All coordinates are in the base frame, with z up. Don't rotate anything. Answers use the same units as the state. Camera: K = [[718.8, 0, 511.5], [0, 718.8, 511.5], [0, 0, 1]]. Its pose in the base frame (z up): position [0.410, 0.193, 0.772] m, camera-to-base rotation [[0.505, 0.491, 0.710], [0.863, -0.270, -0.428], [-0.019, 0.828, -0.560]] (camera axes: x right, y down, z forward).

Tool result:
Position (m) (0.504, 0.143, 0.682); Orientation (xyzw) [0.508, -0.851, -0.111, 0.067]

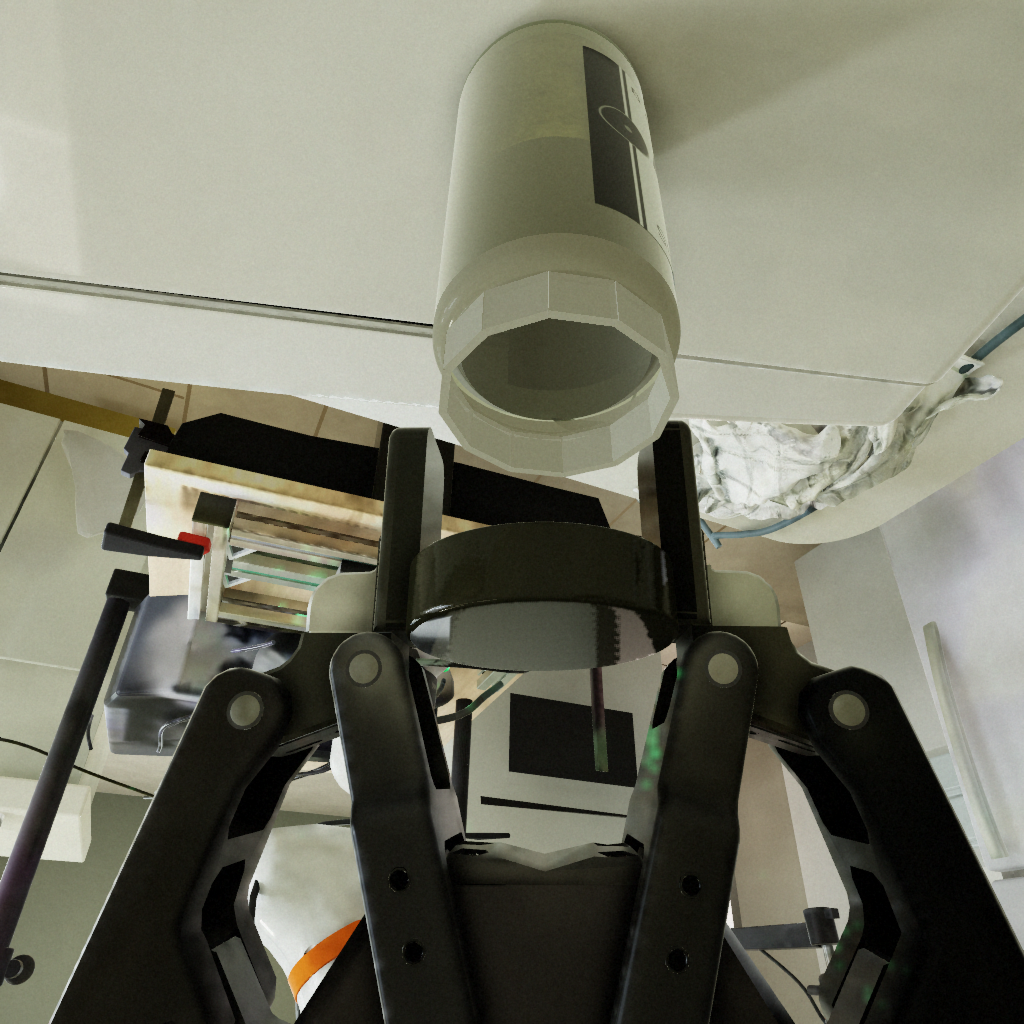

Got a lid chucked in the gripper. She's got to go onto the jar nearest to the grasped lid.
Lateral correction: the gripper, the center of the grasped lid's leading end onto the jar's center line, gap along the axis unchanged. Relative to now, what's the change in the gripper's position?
(-0.018, 0.013, 0.000)
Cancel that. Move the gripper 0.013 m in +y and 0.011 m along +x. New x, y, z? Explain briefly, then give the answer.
Now at (0.504, 0.143, 0.682)
Move by (0.011, 0.013, 0.000)
x: 0.504 + 0.011 = 0.515
y: 0.143 + 0.013 = 0.156
z: 0.682 + 0.000 = 0.682
=> (0.515, 0.156, 0.682)
